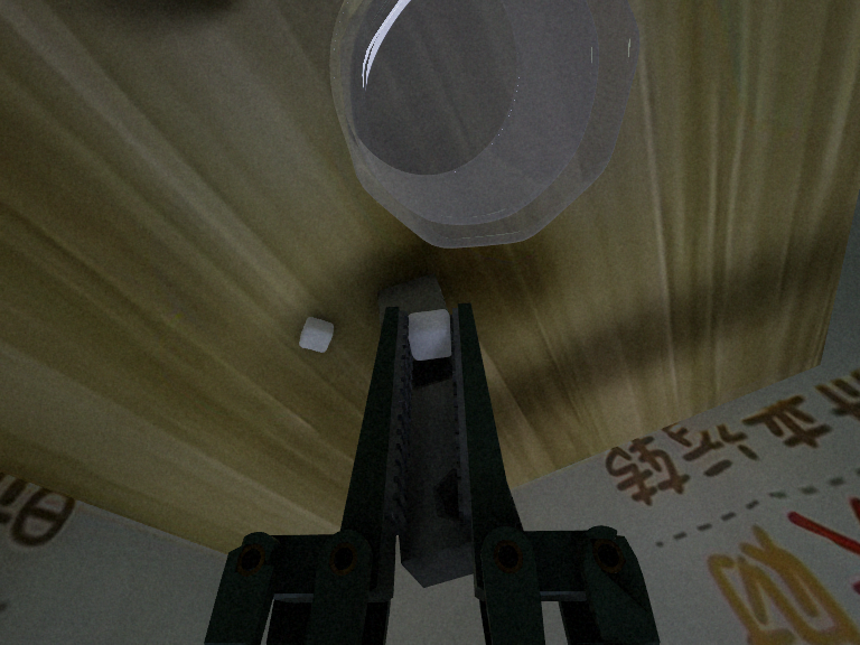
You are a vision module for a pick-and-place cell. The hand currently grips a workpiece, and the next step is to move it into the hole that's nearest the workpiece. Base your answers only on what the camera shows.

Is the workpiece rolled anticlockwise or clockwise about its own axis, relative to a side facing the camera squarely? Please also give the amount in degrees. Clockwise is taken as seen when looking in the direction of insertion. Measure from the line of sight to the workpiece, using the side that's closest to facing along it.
1.9° clockwise

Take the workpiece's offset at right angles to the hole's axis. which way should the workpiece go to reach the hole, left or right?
left

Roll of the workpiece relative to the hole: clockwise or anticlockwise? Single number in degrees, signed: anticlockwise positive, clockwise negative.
-5.3

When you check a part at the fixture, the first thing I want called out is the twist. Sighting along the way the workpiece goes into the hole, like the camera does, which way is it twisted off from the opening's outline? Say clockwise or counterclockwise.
clockwise

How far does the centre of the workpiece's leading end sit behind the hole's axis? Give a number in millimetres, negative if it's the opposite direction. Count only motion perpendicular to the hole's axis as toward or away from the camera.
-2.9

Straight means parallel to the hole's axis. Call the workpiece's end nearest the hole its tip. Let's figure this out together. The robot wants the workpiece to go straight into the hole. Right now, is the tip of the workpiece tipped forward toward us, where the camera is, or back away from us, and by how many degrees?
Back away from us, 7.7 degrees.

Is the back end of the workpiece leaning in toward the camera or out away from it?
toward

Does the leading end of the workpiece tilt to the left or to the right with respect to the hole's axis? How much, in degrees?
6.5° left
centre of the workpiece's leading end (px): x=433, y=348
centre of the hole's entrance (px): x=429, y=368
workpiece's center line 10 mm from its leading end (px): x=430, y=331
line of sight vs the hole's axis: 44.9°
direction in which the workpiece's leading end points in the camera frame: [0.12, 0.69, 0.71]

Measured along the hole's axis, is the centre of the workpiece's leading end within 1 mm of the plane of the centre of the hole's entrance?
no
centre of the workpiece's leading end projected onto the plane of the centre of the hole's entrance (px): x=440, y=370
